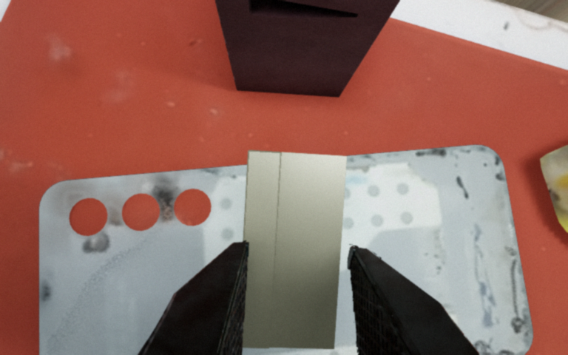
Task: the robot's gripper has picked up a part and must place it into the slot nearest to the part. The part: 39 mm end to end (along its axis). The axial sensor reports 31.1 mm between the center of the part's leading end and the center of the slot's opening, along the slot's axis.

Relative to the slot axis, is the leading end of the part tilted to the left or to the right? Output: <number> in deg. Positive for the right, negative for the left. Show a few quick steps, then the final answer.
Leading end at (297, 152)
30 mm back along its center line: (288, 303)
If it were straight, that would be at (291, 312)
The difference has a component of 3.1 px to the left
At about 5.21 px/mm, that's 3.1 / 5.21 = 0.6 mm
Its tail end leans asin(0.6 / 30) = 1° that way, so its leading end points to the right
Answer: 1
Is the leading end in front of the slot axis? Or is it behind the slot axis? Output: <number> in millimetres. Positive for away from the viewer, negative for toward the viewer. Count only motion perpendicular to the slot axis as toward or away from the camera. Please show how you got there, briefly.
Leading end at (297, 152), slot at (303, 11)
Gap along the axis ≈ 31.1 mm
Pushed straight in, it lands at (303, 6)
Its miss has a component of 5.1 px toward the viewer
Scale that way ≈ 3.21 px/mm
Offset = 5.1 / 3.21 = 1.6 mm
Answer: -1.6
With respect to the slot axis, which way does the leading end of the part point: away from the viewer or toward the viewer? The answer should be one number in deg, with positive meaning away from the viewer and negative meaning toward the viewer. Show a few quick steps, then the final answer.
If it were straight, the part would be seen about 79° from end-on
It's seen about 87° from end-on
Its tail end leans 87 - 79 = 8° away from the viewer, so its leading end points toward the viewer
Answer: -8
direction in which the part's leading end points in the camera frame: [0.06, -1.00, -0.03]
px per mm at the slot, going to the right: 4.7
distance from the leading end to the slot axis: 1.6 mm
